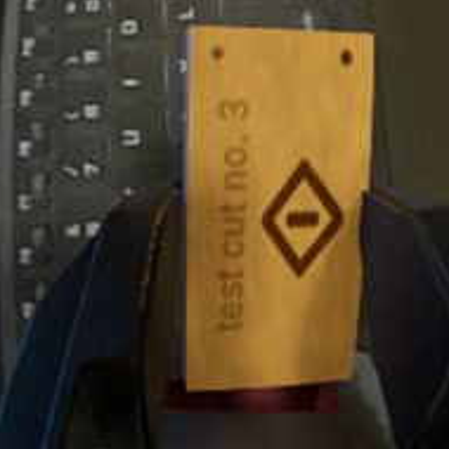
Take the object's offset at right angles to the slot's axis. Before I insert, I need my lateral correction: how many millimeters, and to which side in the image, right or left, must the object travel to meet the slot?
5.1 mm, left
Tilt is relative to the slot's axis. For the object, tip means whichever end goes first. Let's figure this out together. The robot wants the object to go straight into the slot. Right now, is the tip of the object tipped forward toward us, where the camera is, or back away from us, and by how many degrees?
Forward toward us, 1.6 degrees.
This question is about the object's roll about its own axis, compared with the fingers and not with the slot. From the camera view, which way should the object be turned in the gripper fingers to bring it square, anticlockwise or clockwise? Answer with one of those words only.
clockwise
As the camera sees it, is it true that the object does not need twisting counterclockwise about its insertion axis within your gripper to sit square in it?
Yes
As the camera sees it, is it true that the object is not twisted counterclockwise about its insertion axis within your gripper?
No
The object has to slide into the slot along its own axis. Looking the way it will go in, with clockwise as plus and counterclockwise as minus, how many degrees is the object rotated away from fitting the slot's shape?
-7.4°
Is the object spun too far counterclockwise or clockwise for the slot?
Counterclockwise
